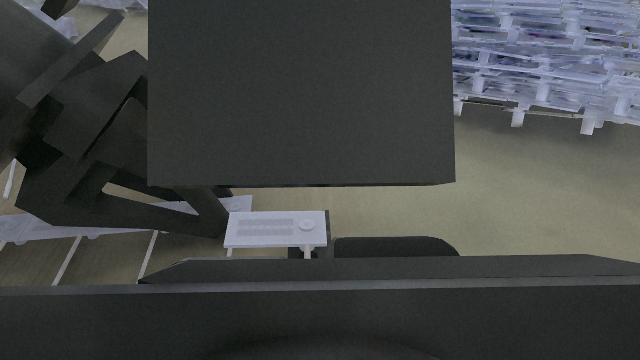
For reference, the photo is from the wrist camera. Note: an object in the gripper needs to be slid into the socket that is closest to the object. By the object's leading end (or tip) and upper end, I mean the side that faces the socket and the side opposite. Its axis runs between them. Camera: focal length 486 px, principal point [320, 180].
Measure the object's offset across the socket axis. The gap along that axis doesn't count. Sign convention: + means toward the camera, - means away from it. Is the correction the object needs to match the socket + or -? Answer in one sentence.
The correction is +.
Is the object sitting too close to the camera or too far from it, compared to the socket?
Too far
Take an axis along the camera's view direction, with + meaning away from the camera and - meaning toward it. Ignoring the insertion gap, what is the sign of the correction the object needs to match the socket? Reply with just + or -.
-
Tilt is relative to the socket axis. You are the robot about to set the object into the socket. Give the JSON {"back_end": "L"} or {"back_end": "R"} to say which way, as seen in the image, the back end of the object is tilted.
{"back_end": "R"}
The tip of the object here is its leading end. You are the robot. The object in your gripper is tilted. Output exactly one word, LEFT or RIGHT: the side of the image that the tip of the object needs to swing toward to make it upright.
RIGHT
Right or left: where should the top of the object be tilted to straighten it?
left
